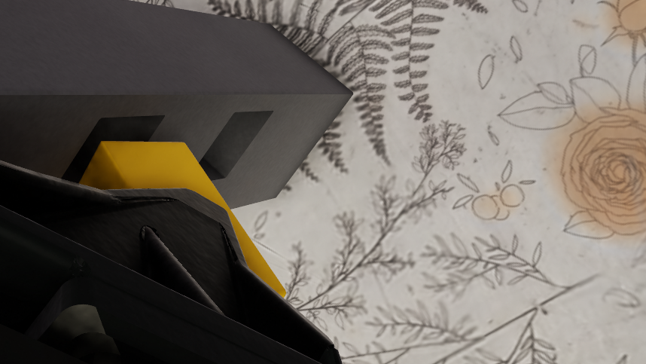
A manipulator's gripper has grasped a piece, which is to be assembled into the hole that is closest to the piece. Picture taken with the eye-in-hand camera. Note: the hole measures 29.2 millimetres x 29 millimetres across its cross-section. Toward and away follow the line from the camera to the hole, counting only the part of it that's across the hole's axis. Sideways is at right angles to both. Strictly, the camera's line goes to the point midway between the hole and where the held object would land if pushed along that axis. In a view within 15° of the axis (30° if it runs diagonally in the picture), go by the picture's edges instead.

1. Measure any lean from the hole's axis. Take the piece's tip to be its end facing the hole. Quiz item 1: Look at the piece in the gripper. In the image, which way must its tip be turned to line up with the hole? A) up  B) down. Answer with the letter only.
B
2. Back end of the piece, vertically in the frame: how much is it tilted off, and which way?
12°, down
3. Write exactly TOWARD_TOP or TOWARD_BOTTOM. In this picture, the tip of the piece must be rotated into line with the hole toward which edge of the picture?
TOWARD_BOTTOM
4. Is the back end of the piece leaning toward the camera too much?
Yes
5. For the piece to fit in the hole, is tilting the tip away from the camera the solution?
No
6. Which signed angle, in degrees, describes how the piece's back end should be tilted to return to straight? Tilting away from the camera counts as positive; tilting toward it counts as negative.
+14°
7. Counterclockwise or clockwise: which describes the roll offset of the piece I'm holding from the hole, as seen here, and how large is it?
Counterclockwise, 11°.
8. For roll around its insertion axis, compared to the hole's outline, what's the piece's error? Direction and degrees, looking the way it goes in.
Counterclockwise 11°
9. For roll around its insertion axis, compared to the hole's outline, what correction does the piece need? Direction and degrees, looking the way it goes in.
Clockwise 11°
